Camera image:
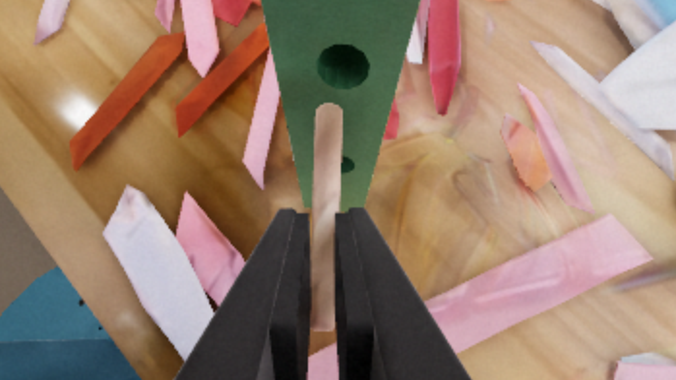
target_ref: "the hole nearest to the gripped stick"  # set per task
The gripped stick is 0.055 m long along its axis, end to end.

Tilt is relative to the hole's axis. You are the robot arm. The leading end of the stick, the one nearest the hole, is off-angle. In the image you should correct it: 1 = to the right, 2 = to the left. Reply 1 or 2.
1
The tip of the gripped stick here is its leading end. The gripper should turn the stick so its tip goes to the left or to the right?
So the tip goes to the right.
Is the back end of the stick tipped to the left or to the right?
right
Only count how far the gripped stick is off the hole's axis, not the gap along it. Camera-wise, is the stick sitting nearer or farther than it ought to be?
farther
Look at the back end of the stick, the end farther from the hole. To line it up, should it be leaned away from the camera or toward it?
Toward it
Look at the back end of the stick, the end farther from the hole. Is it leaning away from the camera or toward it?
Away
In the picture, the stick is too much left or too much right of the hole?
Too much left
